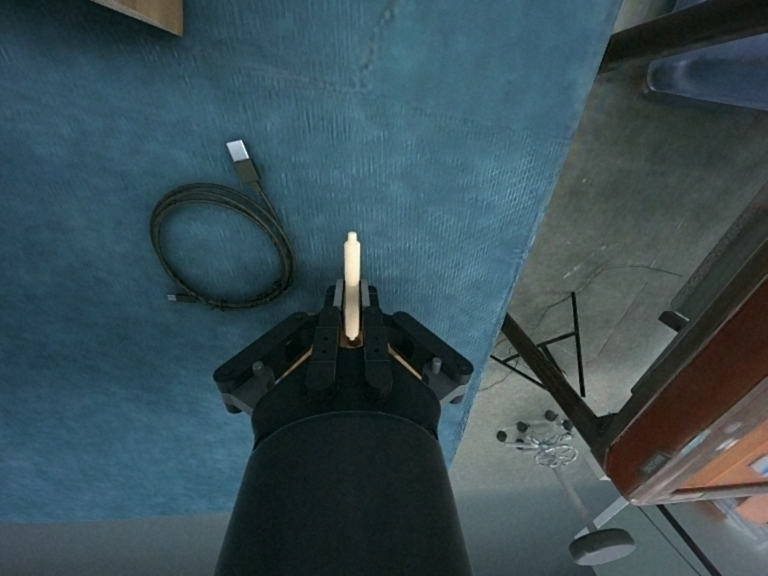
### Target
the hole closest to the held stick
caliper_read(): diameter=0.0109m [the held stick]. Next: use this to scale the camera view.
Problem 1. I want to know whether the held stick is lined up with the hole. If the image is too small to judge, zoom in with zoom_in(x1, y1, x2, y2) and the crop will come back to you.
zoom_in(300, 280, 400, 380)
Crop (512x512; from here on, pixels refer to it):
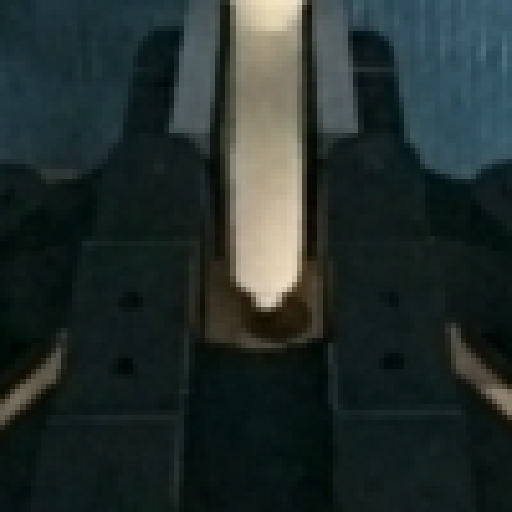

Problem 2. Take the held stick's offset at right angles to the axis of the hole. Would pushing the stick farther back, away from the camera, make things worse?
Yes

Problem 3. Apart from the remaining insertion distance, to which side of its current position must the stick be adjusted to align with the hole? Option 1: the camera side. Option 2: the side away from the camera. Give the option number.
1

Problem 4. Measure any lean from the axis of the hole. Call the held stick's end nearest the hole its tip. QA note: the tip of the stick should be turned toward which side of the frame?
Left

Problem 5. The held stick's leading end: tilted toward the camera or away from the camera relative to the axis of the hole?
away

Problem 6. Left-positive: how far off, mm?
1.8 mm

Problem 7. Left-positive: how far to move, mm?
-1.8 mm
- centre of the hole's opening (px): x=276, y=317
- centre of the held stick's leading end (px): x=266, y=301
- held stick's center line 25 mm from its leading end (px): x=267, y=189
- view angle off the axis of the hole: 48°
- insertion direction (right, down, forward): [-0.09, 0.86, 0.50]
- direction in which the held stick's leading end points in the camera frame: [-0.07, 0.84, 0.54]
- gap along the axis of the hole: 1.4 mm
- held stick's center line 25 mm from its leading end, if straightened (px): x=271, y=185
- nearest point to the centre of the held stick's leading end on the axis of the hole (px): x=276, y=311
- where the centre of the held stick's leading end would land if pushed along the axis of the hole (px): x=266, y=307
